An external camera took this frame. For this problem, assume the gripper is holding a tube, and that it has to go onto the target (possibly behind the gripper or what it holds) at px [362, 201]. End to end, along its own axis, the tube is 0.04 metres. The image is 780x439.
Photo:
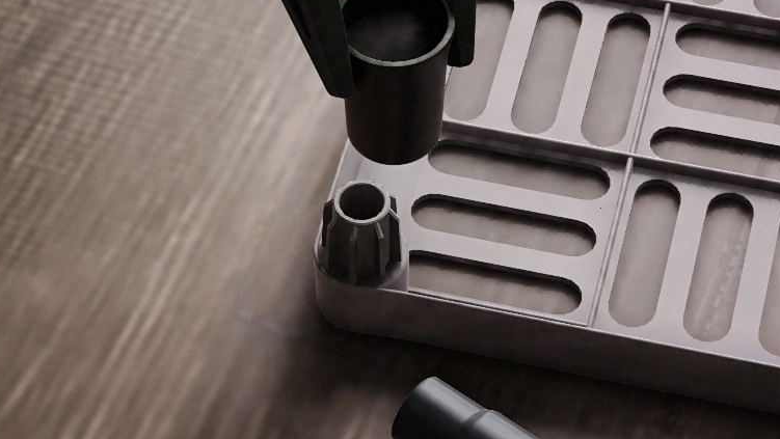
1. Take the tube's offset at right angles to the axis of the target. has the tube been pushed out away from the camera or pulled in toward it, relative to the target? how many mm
pulled in toward the camera, 2.6 mm
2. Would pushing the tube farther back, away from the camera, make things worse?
No
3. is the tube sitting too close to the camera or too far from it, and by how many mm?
too close to the camera, 2.6 mm
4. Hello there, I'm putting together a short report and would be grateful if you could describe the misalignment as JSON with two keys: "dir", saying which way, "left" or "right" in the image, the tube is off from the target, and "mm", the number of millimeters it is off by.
{"dir": "right", "mm": 7.7}
